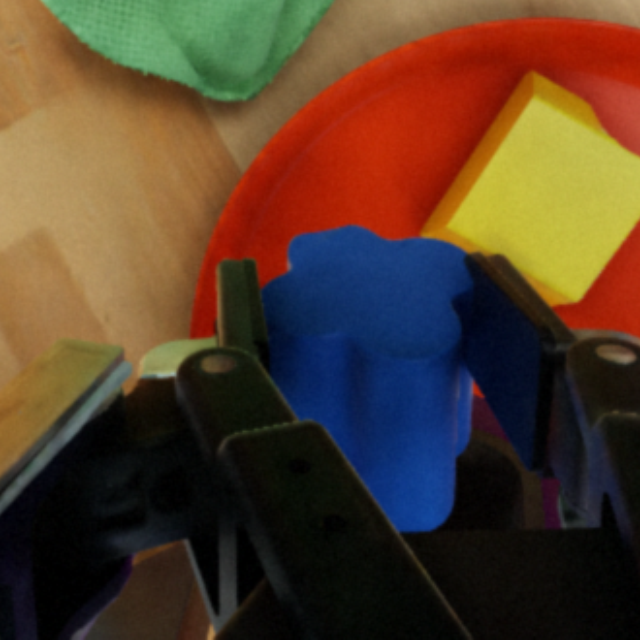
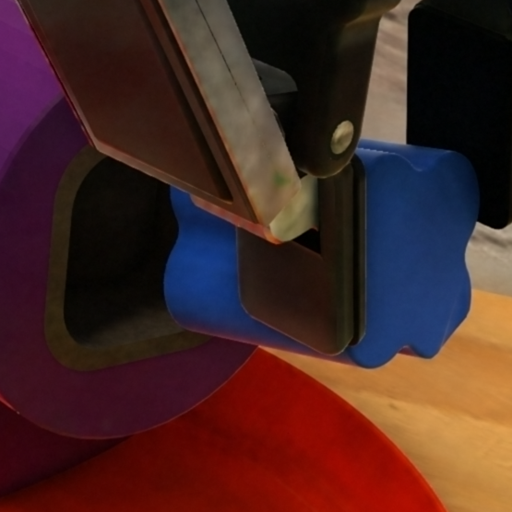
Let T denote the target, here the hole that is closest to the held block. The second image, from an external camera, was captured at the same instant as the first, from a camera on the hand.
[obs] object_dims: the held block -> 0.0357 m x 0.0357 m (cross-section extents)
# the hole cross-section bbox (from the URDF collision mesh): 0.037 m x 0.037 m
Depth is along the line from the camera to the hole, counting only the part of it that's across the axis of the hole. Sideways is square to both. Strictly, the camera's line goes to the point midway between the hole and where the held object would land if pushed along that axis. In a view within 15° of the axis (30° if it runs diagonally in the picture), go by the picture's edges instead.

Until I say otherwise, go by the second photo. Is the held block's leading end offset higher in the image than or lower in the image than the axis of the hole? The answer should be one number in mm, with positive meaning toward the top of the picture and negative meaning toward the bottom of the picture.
9.3
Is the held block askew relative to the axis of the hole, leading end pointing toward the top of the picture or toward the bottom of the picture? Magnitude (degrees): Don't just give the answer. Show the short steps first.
Leading end at [234, 226]
30 mm back along its center line: [368, 251]
If it were straight, that would be at [346, 288]
The difference has a component of 44.0 px toward the top of the picture
At about 5.95 px/mm, that's 44.0 / 5.95 = 7.4 mm
Its tail end leans asin(7.4 / 30) = 14° that way, so its leading end points toward the bottom of the picture
=> down, 14°
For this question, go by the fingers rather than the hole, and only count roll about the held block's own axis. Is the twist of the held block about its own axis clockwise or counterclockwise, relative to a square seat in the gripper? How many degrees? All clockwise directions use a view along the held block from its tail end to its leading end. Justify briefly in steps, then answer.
Across its leading end, its midline runs from [227, 326] to [241, 125]
Square in the fingers, that would run from [256, 313] to [211, 136]
So it's rolled about 26° clockwise
=> clockwise, 26°
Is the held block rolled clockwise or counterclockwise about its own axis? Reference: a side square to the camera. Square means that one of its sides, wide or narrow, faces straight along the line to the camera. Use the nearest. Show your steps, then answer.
Across its leading end, its midline runs from [227, 326] to [241, 125]
Square to the camera, that would run from [216, 326] to [252, 126]
So it's rolled about 9° counterclockwise
=> counterclockwise
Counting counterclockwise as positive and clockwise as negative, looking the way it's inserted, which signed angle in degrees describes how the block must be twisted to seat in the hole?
8°
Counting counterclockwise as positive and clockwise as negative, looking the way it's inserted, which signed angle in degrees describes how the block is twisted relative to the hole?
-8°
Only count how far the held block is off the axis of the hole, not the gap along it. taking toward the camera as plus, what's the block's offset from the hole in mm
-9.1 mm
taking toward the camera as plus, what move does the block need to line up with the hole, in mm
+9.1 mm
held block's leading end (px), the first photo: [369, 447]
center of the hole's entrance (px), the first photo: [428, 480]
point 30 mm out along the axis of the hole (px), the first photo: [460, 350]
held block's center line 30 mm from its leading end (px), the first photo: [368, 326]
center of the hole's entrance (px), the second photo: [155, 243]
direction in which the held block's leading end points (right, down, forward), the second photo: [-0.80, -0.16, 0.58]
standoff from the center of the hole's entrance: 5.8 mm
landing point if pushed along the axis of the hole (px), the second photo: [213, 215]
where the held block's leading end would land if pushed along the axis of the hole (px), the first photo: [363, 471]
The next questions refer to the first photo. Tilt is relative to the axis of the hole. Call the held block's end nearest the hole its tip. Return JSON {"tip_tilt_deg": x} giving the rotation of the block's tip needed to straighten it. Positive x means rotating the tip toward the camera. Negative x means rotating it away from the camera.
{"tip_tilt_deg": 12}
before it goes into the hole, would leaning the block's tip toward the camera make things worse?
no
